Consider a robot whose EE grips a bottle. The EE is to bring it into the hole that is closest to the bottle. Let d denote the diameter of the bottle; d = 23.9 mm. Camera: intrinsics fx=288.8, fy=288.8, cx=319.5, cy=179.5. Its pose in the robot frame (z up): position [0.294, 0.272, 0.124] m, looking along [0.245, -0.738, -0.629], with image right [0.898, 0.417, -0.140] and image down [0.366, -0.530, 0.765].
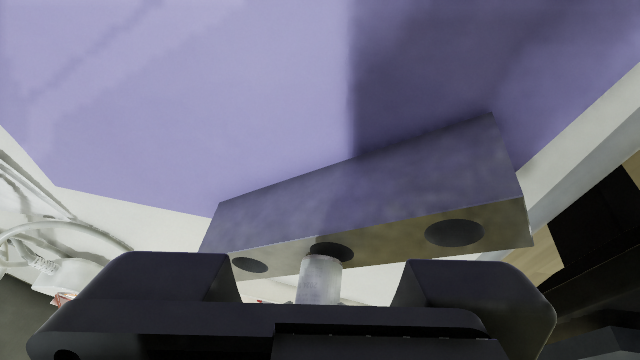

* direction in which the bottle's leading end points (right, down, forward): [0.13, -0.83, 0.54]

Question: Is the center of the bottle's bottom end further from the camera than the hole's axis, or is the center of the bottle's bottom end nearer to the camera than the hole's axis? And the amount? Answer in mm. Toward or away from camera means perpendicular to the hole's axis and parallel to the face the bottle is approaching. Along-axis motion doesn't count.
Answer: further, 8 mm

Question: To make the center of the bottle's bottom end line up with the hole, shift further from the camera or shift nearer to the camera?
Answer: nearer

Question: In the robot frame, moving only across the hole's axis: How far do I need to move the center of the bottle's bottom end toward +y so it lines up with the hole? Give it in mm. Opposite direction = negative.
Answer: 9
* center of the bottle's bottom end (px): (322, 260)
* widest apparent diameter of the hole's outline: 45 px
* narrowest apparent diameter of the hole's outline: 20 px

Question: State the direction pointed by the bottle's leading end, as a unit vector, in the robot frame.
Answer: [-0.06, 0.10, -0.99]

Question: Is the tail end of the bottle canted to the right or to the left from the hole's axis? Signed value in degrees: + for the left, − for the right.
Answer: -1
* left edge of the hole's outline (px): (309, 249)

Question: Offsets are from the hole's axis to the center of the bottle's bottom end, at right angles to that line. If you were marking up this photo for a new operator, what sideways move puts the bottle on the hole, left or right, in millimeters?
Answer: Right, 5 mm

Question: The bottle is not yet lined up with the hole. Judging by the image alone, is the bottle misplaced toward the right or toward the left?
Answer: Toward the left

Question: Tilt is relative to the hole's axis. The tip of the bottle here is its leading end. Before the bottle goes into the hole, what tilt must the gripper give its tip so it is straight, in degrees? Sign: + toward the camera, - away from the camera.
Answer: -6°

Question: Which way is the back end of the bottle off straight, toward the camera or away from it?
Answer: Away from the camera, by 6°.
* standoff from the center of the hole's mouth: 2 mm
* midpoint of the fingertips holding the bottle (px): (313, 308)
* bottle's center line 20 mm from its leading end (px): (317, 296)

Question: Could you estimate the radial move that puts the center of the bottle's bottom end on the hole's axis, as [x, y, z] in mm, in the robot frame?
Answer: [1.1, 9.3, 0.0]
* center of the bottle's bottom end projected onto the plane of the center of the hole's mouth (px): (322, 257)
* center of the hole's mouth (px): (331, 252)
